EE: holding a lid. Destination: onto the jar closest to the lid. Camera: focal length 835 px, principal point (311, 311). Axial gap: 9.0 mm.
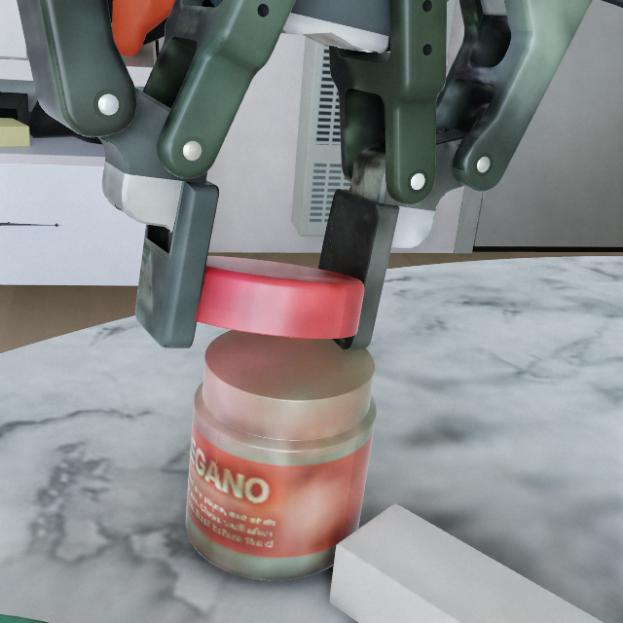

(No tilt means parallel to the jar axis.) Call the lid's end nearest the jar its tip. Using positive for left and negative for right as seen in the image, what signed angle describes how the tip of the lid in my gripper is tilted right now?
3°

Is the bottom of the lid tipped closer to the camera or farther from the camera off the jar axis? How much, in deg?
closer, 16°

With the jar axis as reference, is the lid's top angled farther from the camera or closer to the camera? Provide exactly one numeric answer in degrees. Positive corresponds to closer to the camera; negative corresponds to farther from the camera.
-16

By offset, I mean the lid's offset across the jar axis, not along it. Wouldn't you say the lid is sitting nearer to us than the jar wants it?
No

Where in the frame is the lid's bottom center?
(265, 319)

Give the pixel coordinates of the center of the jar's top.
(290, 356)

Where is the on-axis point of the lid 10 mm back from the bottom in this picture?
(270, 278)

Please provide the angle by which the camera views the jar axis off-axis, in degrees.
63°

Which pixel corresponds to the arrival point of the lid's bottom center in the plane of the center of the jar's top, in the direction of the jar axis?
(262, 353)
